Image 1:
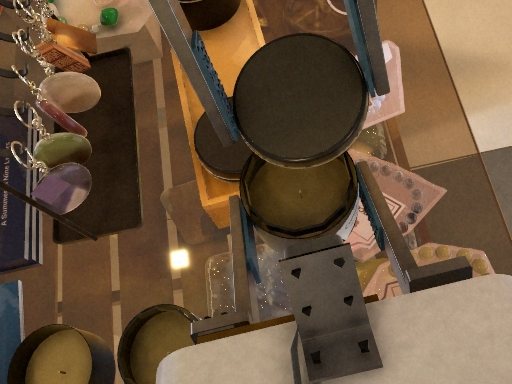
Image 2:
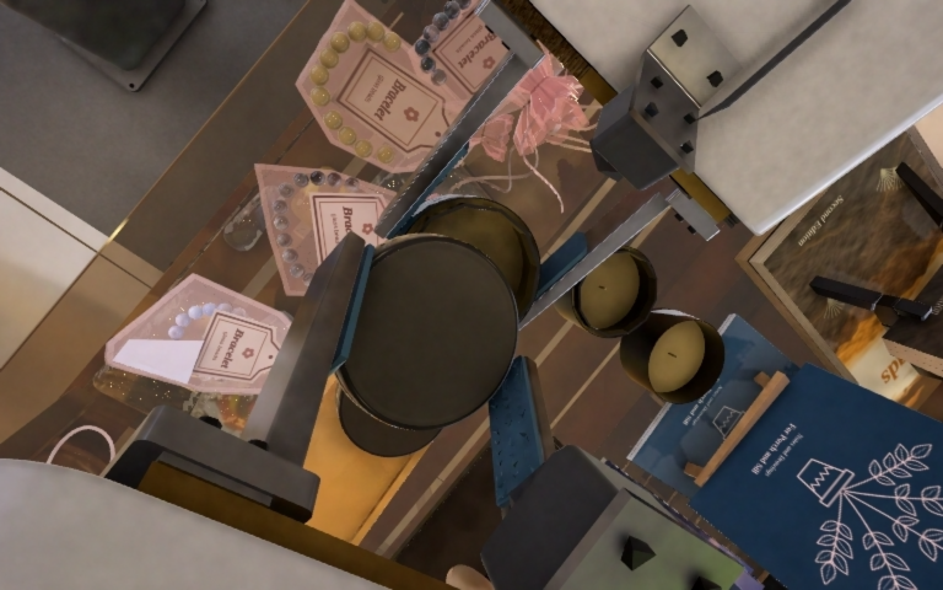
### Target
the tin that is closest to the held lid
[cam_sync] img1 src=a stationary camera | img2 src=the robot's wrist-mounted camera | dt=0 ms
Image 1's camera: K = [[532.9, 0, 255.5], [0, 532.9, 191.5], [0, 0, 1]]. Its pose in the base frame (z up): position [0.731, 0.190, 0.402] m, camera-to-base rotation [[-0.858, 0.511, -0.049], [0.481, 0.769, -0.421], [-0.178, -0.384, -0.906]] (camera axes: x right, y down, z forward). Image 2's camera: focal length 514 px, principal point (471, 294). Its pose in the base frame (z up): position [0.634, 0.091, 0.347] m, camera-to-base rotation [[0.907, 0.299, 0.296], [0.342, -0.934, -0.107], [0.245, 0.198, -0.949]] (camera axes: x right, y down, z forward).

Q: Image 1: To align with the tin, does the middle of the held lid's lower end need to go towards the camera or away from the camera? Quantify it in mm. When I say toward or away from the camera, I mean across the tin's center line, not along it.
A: Towards, 26.4 mm

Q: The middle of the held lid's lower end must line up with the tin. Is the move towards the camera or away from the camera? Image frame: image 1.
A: Towards

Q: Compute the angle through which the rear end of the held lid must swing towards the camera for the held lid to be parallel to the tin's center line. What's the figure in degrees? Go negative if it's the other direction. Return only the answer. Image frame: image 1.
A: -12

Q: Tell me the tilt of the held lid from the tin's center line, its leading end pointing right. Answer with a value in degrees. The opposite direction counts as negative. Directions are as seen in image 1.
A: 5

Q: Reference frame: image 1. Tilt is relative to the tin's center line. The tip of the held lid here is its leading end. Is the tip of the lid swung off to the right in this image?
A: Yes.
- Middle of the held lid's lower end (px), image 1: (300, 102)
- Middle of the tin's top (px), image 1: (296, 179)
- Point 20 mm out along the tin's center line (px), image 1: (291, 162)
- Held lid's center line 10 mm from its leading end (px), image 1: (297, 95)
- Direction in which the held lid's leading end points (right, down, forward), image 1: [0.23, 0.17, 0.96]
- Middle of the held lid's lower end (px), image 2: (424, 330)
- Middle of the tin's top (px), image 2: (473, 276)
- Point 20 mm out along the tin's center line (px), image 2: (486, 284)
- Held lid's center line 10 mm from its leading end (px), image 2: (435, 334)
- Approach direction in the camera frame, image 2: [-0.24, -0.20, 0.95]
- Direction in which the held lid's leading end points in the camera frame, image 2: [-0.43, -0.09, 0.90]
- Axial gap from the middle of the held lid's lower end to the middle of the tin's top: 30.0 mm
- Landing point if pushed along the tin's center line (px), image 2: (412, 310)
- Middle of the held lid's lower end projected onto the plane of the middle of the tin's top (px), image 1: (306, 132)

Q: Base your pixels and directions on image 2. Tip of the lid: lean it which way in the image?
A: Right

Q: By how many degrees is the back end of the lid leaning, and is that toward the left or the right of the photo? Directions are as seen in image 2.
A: 12°, toward the right.
